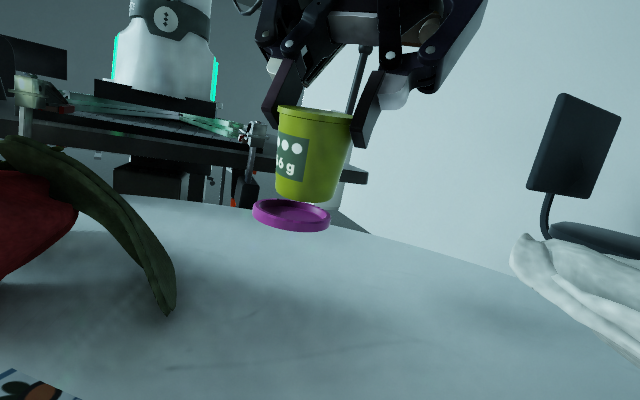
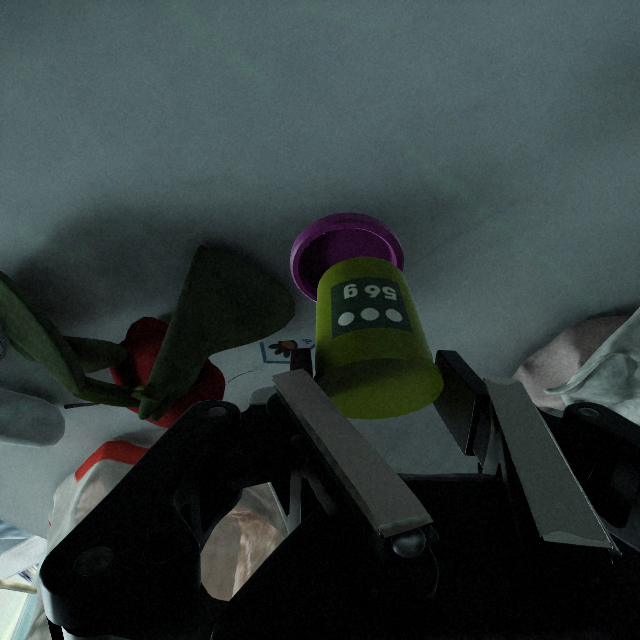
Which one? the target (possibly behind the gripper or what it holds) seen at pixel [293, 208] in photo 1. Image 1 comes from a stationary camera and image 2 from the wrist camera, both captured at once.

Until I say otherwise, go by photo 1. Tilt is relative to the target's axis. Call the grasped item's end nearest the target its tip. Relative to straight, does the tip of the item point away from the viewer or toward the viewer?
away
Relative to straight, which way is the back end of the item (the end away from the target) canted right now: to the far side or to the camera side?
Camera side
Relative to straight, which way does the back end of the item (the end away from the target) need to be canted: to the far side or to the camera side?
Far side
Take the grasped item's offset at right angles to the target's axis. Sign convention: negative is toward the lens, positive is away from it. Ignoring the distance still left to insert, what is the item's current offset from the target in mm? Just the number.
-1.2
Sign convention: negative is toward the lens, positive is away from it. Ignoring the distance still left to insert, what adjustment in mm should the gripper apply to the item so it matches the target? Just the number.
1.2
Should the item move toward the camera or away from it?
away
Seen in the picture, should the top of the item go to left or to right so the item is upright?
right
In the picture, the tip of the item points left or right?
right
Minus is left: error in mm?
5.2 mm
